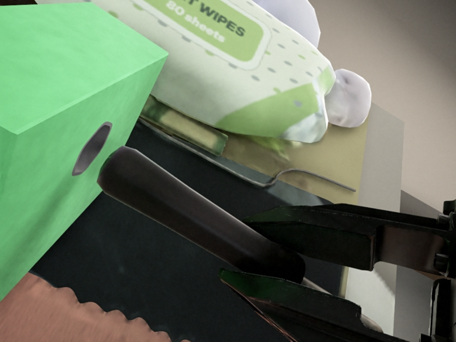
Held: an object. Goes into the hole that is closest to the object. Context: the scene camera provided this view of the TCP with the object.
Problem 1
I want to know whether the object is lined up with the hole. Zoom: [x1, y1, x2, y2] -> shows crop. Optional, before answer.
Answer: [50, 70, 310, 330]
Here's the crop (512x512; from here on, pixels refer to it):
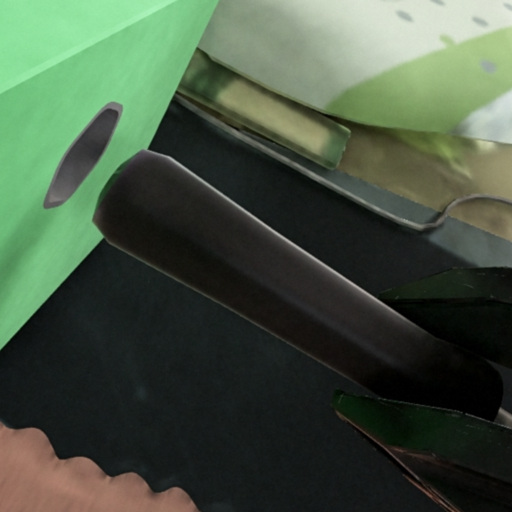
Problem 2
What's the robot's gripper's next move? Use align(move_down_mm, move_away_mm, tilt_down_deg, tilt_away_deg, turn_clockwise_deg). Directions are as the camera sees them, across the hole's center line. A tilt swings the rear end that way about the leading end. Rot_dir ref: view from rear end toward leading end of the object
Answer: align(-1.6, 1.6, -2, -4, 0)
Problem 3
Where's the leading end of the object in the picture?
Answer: (111, 180)
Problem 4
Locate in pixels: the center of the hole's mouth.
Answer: (85, 155)
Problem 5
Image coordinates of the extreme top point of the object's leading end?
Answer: (136, 144)
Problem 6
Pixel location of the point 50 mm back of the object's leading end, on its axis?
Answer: (335, 320)
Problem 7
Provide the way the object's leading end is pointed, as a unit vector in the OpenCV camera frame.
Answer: [-0.81, -0.55, -0.20]
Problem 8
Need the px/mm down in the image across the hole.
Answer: 5.5
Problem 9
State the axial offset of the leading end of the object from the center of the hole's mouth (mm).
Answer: 6.6 mm
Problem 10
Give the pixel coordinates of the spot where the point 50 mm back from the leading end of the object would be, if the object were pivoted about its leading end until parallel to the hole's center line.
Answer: (344, 315)
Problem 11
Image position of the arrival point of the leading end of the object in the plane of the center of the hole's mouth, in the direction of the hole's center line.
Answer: (78, 161)
